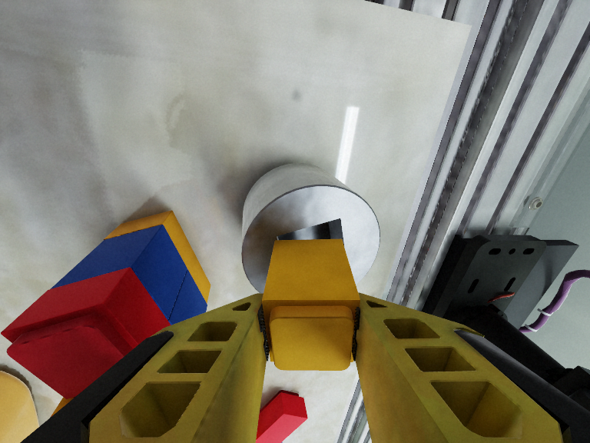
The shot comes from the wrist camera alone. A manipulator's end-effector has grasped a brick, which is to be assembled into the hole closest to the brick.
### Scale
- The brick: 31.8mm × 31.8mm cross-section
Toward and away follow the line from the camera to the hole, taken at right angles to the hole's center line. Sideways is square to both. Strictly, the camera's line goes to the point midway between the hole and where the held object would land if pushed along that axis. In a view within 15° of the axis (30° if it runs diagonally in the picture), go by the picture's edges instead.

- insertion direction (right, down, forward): [-0.19, -0.43, 0.88]
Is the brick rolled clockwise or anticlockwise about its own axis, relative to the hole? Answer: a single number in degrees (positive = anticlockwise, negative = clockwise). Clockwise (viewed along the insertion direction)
-10
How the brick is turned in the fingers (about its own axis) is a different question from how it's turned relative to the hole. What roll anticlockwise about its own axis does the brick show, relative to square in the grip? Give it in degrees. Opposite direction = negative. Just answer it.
0
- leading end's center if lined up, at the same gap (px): x=316, y=258
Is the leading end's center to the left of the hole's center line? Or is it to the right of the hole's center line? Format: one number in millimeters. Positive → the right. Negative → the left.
-5.4
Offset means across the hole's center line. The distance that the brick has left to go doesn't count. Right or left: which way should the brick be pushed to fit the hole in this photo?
It should be pushed to the right.
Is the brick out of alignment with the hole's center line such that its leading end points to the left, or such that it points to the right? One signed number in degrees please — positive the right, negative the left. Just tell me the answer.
12
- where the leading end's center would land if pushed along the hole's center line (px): x=306, y=261
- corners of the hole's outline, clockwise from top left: x=276, y=236, x=340, y=218, x=347, y=268, x=291, y=286
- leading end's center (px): x=308, y=266
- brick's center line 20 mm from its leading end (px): x=309, y=295
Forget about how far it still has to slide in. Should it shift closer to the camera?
Yes
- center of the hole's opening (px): x=314, y=253
